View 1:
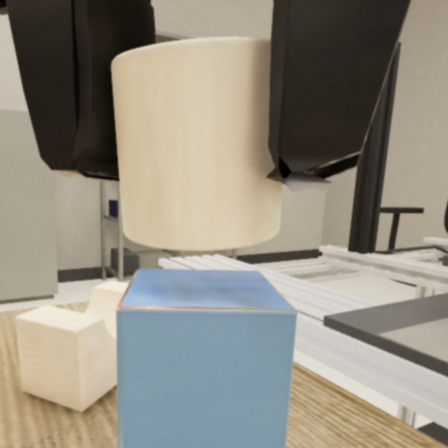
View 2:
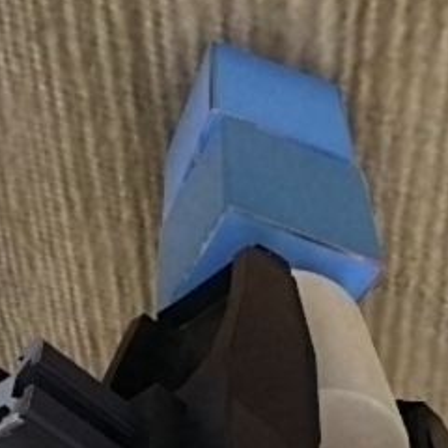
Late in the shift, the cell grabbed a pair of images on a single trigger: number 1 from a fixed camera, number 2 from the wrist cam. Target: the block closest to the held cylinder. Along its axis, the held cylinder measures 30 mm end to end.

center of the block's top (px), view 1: (201, 285)
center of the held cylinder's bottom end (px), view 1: (200, 228)
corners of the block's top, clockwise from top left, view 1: (133, 267), (260, 270), (301, 311), (115, 306)
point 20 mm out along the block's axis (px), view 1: (204, 182)
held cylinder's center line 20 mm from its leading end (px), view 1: (198, 118)
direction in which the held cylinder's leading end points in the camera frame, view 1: [0.04, 0.95, 0.32]
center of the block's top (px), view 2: (268, 299)
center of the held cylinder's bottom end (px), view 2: (275, 344)
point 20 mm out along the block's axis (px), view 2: (274, 382)
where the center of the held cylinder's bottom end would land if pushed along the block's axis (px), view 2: (271, 299)
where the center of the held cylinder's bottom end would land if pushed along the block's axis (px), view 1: (198, 285)
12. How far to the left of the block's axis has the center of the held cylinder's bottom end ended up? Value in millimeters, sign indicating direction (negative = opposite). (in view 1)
0.6
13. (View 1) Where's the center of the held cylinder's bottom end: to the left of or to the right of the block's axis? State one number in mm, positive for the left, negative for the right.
0.6
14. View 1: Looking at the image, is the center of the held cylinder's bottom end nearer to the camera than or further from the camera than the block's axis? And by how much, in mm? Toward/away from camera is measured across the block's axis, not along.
0.2 mm nearer
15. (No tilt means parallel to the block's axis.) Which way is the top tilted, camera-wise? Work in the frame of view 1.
Toward the camera.
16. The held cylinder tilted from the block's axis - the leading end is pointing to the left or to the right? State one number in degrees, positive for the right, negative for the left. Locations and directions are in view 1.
3
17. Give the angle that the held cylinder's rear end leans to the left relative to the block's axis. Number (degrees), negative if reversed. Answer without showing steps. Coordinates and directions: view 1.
3
